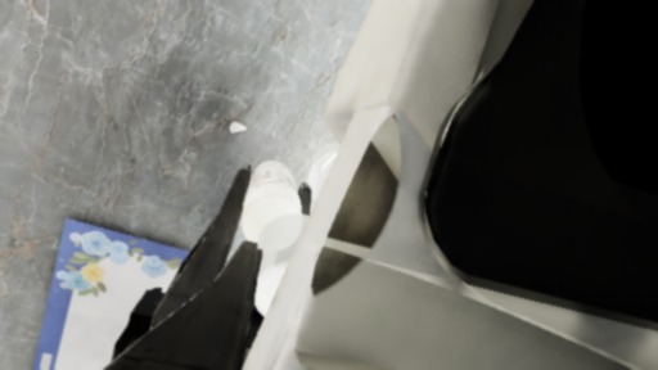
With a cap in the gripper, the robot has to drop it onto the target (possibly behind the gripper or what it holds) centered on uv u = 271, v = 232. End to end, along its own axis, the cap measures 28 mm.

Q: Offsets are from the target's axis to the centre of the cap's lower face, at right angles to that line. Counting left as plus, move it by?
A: 7.9 mm
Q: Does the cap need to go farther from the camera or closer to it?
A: Closer to the camera, by 1.1 mm.
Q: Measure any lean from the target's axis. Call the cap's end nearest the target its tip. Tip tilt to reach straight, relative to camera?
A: 4° away from the camera.
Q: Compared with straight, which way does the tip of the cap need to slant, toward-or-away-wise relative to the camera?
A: Away from the camera
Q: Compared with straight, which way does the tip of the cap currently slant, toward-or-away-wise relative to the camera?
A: Toward the camera
